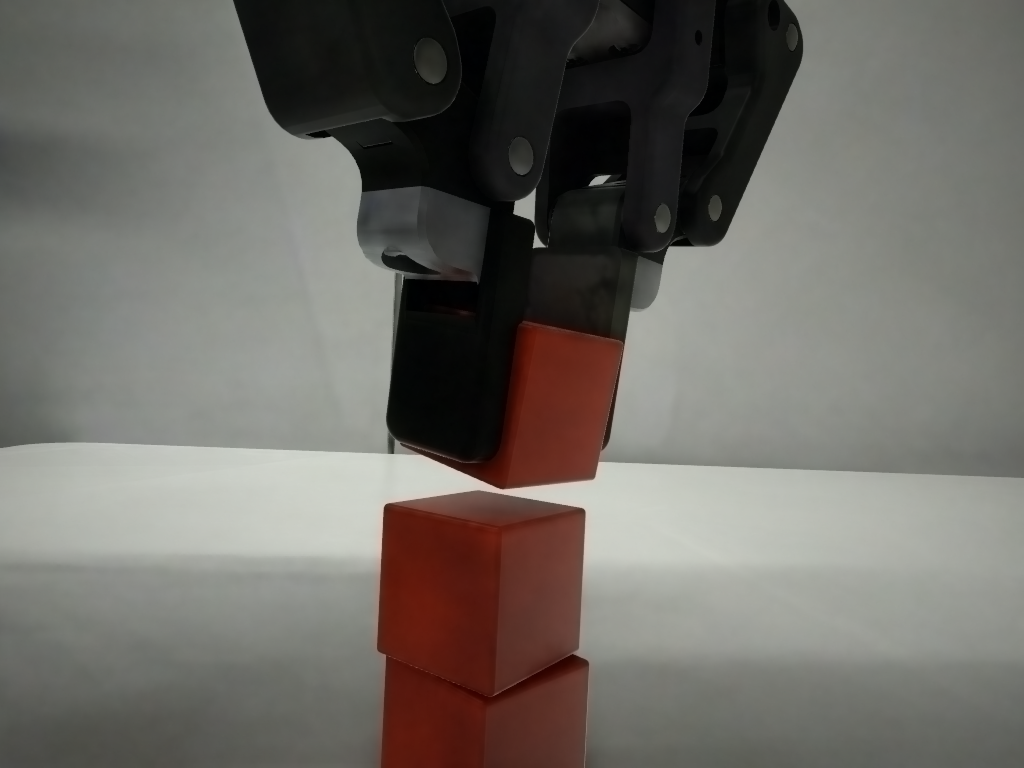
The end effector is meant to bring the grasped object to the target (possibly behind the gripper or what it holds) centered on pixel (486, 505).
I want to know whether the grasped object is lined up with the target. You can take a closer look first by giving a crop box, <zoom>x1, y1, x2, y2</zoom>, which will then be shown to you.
<zoom>290, 160, 730, 600</zoom>
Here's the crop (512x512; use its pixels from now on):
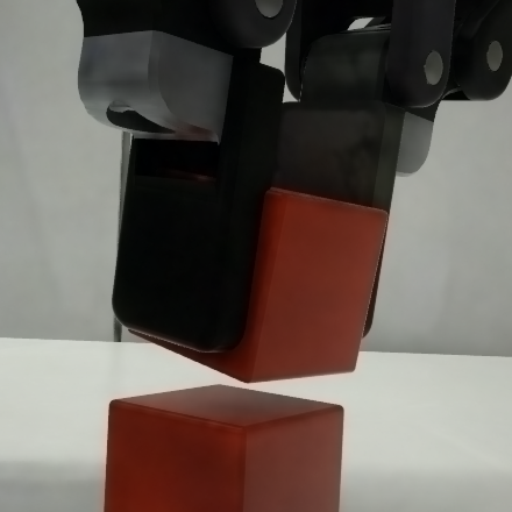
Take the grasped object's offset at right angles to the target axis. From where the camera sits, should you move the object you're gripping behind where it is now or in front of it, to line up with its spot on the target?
In front
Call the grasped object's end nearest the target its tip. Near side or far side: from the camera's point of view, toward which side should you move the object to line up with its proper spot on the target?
Near side
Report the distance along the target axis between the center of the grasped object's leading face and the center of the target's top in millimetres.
7.1 mm
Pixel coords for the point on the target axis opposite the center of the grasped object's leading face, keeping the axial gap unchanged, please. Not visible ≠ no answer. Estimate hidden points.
[231, 354]
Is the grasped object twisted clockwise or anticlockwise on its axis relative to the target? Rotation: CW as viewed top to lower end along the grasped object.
Clockwise
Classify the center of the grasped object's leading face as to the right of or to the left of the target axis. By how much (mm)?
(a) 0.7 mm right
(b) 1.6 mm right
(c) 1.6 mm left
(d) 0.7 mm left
b
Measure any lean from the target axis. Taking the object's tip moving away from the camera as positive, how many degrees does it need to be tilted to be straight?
-6°
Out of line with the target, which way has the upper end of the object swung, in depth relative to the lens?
Toward the lens
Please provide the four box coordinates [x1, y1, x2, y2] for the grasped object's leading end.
[124, 329, 356, 385]
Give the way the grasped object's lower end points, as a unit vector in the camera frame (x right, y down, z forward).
[-0.19, 0.98, 0.11]
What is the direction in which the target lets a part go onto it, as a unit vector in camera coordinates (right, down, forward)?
[-0.05, 1.00, 0.00]
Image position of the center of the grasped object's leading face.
[241, 353]
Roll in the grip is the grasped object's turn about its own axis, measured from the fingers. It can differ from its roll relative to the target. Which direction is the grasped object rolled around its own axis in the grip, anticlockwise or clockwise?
Anticlockwise
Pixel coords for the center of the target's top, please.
[229, 402]
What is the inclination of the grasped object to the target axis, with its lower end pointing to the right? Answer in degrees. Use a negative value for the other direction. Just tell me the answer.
-8
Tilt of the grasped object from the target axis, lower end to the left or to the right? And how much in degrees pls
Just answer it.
Left, 8°
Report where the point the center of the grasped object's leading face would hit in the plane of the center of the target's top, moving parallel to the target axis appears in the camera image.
[239, 399]
